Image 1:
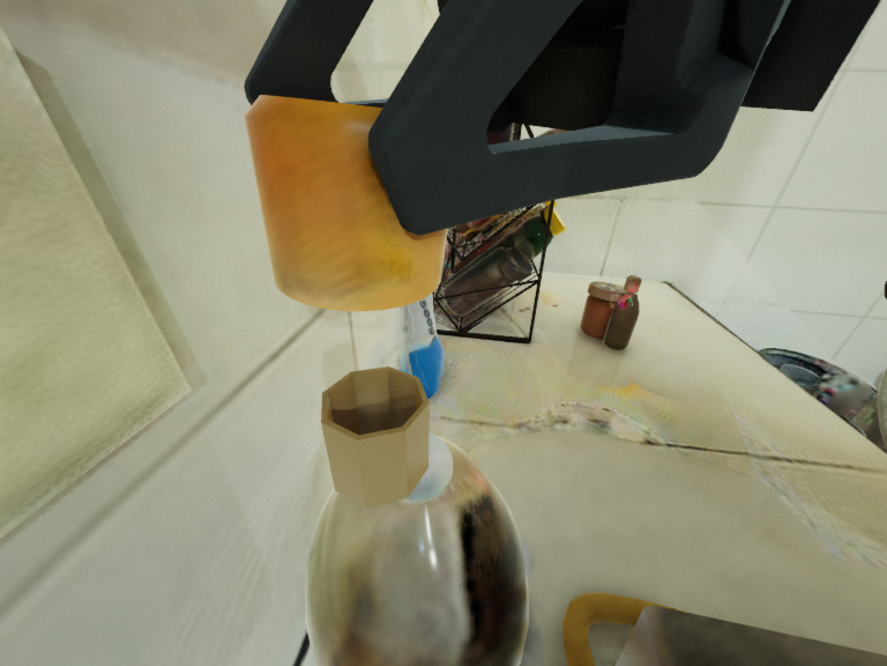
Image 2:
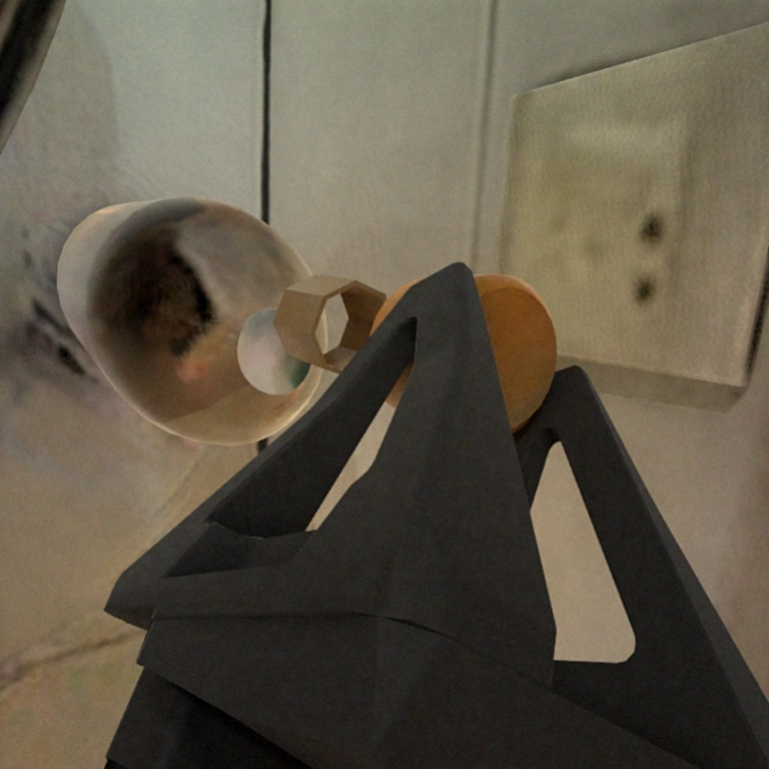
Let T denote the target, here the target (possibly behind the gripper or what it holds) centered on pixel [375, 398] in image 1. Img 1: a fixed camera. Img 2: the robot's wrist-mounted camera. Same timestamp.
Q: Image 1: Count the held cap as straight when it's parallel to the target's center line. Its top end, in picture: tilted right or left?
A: right
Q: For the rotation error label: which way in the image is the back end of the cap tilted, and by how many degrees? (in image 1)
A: Right, 2.6°
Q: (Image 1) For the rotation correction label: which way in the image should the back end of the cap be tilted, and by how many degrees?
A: Left, 2.6°
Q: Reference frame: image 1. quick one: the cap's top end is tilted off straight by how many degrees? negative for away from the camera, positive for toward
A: +4.0°
